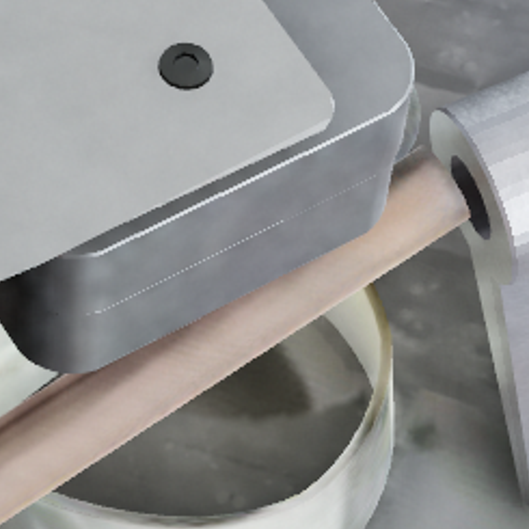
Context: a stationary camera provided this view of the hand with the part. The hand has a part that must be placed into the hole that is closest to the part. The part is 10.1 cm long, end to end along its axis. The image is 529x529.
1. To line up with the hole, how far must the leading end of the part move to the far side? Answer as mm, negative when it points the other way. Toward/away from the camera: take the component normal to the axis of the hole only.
7.0
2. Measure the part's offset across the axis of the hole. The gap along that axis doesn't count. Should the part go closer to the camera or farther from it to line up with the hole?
Farther
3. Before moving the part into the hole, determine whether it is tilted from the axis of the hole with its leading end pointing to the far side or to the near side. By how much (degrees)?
Near side, 2°
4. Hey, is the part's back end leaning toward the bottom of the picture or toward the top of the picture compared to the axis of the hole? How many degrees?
Down, 10°
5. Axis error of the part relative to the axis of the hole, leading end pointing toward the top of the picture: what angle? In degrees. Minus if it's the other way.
10
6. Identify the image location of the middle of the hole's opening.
(470,198)
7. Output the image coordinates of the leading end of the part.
(445,181)
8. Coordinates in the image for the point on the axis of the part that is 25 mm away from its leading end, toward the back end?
(281,288)
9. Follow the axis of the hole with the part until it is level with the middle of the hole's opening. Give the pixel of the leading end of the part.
(473,170)
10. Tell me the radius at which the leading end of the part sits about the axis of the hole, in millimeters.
7.7 mm
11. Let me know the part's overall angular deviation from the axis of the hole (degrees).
11°
